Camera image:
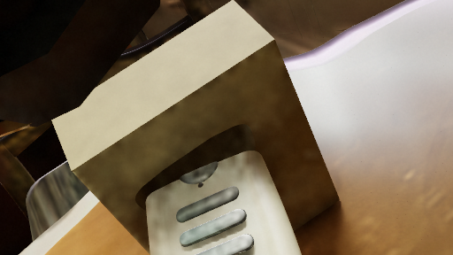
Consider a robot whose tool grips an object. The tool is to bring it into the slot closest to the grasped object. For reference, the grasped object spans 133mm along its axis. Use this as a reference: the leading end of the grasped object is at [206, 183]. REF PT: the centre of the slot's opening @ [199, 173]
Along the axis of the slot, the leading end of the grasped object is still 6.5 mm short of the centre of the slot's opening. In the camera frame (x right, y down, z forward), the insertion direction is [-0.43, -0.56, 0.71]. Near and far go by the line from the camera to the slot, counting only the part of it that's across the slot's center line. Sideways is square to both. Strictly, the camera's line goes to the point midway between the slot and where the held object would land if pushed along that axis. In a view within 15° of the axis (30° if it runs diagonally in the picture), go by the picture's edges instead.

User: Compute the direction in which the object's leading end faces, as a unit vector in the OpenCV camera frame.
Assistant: [-0.22, -0.67, 0.71]
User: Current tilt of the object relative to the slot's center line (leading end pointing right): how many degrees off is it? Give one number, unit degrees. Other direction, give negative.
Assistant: 13
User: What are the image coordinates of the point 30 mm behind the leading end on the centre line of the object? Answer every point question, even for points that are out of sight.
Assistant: [223, 245]
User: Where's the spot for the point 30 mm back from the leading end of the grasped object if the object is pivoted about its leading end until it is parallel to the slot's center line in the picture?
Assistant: [241, 236]
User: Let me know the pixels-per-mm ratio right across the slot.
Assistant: 2.5
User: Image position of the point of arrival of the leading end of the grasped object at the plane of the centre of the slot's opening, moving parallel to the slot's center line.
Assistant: [200, 173]
